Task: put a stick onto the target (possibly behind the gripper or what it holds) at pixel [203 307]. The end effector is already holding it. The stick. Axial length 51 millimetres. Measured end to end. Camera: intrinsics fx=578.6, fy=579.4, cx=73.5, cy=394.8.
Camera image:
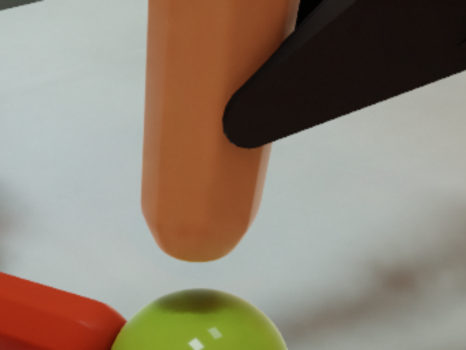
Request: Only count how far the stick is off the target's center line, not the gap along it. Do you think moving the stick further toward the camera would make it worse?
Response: No

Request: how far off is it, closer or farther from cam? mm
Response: farther, 6 mm

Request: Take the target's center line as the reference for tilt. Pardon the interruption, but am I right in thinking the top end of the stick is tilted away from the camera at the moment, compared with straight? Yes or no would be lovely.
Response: Yes

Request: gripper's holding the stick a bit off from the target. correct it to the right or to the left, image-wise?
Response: to the right

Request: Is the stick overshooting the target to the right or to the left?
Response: left

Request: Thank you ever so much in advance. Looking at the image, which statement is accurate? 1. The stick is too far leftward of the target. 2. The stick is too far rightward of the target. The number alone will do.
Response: 1

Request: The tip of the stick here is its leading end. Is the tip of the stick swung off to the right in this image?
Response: No.

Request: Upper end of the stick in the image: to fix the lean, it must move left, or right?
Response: left
